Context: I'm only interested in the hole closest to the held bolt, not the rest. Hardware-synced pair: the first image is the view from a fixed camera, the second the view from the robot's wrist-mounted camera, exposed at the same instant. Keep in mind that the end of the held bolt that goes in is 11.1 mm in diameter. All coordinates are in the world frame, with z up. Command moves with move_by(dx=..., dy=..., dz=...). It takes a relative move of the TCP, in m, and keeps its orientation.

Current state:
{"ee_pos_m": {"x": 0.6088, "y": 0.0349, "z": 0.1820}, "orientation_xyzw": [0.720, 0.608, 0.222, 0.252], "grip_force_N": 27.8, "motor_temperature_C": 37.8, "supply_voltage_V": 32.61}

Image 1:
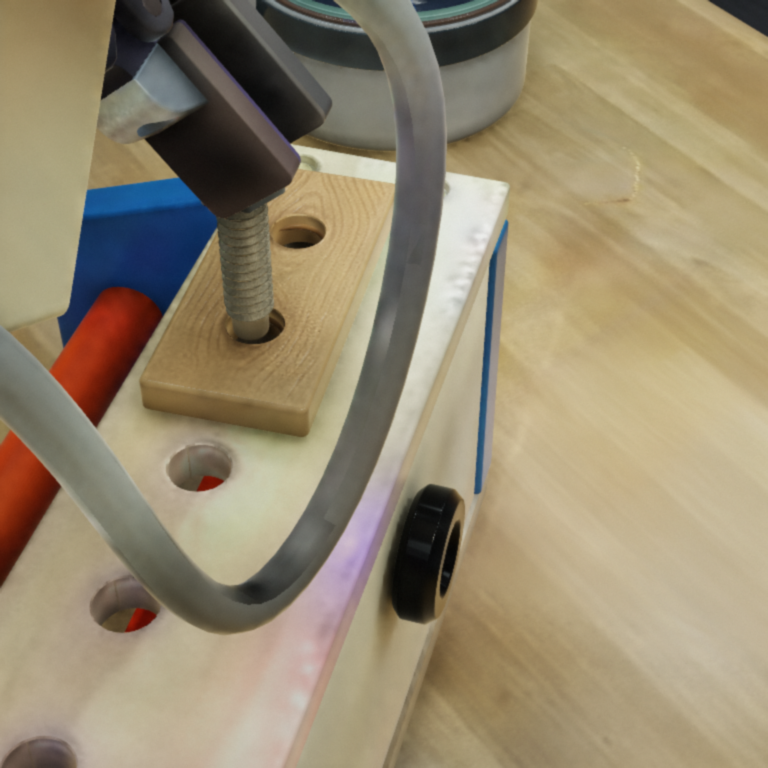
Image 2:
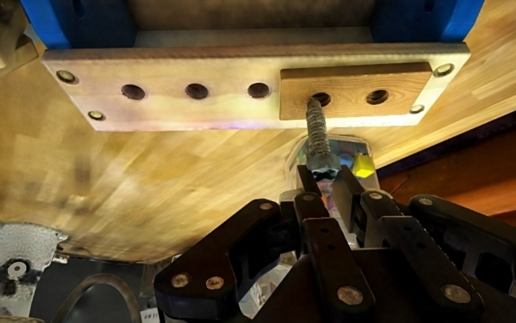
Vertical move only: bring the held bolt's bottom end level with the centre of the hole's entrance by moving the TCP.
move_by(dx=0.0000, dy=0.0000, dz=-0.0019)
